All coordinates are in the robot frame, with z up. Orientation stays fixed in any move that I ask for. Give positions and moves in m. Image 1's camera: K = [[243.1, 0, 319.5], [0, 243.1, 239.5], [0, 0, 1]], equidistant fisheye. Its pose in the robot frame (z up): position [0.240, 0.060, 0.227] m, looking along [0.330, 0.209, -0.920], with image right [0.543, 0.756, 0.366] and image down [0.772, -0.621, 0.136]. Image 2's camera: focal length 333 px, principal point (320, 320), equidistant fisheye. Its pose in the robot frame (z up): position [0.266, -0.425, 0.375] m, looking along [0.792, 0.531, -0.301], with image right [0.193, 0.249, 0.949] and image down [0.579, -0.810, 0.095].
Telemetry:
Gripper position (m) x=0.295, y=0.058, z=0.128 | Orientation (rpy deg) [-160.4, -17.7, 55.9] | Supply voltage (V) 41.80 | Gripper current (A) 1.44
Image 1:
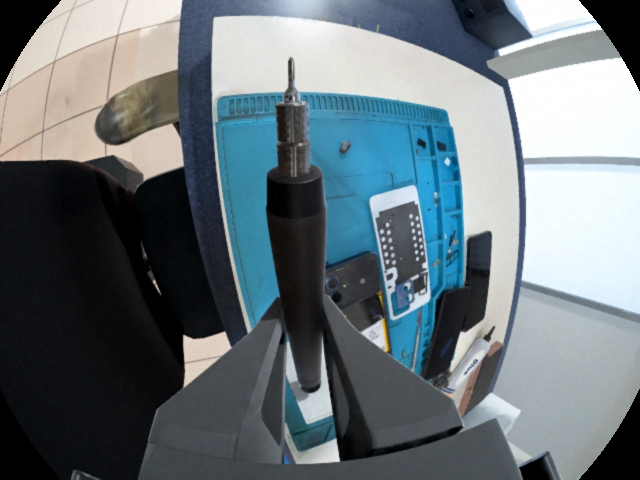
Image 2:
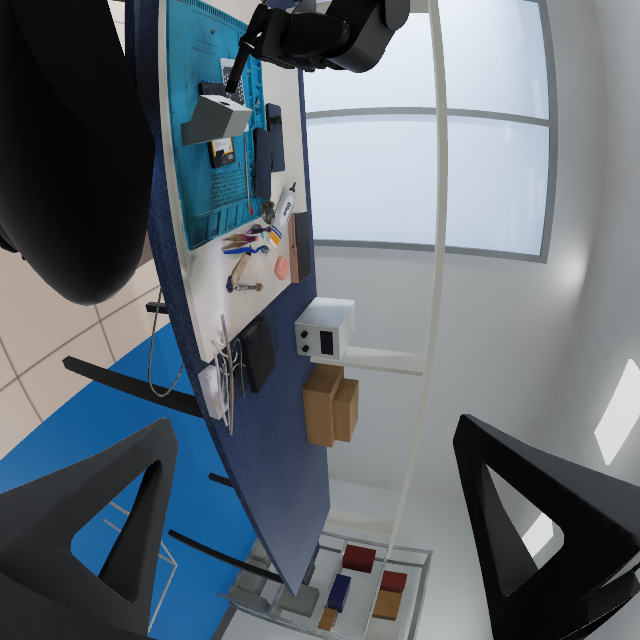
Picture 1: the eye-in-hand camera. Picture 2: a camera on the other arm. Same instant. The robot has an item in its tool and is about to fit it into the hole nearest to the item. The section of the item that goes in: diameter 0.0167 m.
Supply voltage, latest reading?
41.80 V
